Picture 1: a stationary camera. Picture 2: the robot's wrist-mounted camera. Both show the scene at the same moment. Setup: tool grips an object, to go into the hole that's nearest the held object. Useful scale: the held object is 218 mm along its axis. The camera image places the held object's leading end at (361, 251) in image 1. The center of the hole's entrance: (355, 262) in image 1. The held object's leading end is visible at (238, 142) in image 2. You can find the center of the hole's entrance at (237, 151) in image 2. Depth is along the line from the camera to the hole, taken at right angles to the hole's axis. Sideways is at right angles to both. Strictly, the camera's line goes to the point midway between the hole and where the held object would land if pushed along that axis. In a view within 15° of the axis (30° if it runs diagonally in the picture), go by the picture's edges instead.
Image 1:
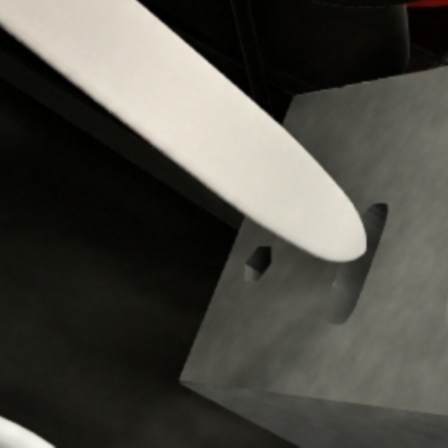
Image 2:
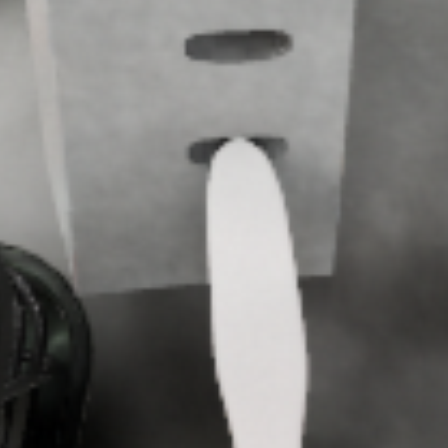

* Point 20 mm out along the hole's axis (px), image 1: (256, 198)
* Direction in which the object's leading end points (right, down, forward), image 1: [0.74, 0.60, 0.32]
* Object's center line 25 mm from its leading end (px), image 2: (248, 220)
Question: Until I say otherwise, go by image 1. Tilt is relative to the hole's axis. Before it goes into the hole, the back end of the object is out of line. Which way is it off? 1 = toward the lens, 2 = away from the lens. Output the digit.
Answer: 2
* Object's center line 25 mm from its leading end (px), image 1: (233, 148)
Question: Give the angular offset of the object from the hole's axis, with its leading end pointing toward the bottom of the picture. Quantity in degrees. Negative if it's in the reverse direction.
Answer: 5
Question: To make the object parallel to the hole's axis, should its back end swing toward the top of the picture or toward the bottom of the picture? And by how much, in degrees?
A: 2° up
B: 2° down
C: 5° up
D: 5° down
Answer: D
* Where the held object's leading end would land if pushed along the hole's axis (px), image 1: (374, 259)
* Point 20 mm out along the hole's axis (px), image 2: (260, 204)
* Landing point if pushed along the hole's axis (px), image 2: (236, 135)
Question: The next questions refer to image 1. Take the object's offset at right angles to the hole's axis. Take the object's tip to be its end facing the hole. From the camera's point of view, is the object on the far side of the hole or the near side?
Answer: The near side
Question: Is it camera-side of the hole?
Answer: Yes.
